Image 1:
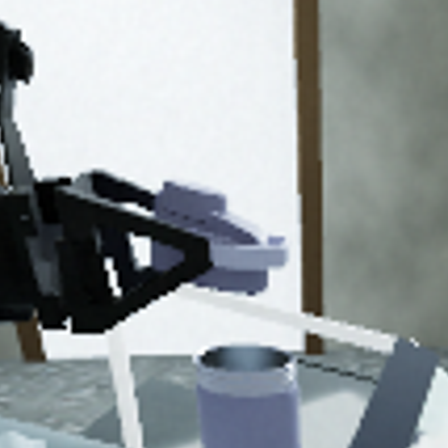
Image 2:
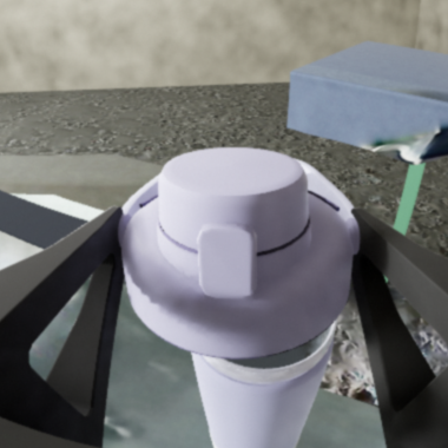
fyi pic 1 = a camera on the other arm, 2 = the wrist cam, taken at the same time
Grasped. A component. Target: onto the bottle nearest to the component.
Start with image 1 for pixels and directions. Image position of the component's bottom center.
(209, 277)
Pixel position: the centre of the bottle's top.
(245, 357)
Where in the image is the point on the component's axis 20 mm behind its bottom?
(212, 239)
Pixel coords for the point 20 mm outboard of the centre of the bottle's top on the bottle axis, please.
(242, 322)
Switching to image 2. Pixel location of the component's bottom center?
(238, 280)
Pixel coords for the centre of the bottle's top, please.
(263, 309)
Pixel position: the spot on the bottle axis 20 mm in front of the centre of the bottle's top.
(265, 280)
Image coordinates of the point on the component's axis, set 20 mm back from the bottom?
(236, 228)
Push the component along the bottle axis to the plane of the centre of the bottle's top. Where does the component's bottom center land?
(239, 344)
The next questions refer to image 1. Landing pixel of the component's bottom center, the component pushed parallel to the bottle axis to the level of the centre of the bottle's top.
(217, 351)
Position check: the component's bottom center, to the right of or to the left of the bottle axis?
left
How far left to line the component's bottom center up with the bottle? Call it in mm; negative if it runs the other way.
-17.6
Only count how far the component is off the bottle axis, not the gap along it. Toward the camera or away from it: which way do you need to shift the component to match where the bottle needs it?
Toward
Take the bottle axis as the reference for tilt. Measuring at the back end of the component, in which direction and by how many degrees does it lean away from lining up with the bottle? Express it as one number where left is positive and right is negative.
-10°
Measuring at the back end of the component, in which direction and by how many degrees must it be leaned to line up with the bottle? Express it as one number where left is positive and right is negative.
+10°
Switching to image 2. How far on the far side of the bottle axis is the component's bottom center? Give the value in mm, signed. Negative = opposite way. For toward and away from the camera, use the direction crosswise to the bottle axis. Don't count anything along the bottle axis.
-19.4
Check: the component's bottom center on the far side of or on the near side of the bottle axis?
near side
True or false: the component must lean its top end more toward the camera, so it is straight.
True
